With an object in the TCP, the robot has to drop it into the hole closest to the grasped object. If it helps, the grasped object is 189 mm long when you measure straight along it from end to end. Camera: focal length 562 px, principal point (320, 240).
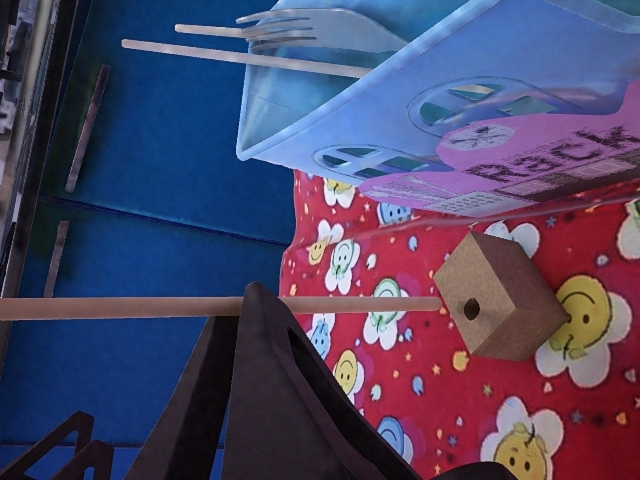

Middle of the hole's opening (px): (471, 309)
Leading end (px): (437, 303)
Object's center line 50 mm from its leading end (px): (359, 304)
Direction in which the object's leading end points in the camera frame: [0.65, 0.08, 0.75]
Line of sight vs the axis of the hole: 47°
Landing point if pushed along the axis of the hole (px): (459, 307)
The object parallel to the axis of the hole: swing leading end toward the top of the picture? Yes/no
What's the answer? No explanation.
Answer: No
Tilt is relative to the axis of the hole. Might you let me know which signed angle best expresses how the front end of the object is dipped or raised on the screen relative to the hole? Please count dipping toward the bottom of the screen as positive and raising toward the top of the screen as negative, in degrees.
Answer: -5°
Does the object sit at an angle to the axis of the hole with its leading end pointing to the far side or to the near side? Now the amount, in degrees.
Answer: Far side, 22°
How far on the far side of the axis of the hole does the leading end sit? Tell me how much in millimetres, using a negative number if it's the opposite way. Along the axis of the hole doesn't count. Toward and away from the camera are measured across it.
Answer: 6.8
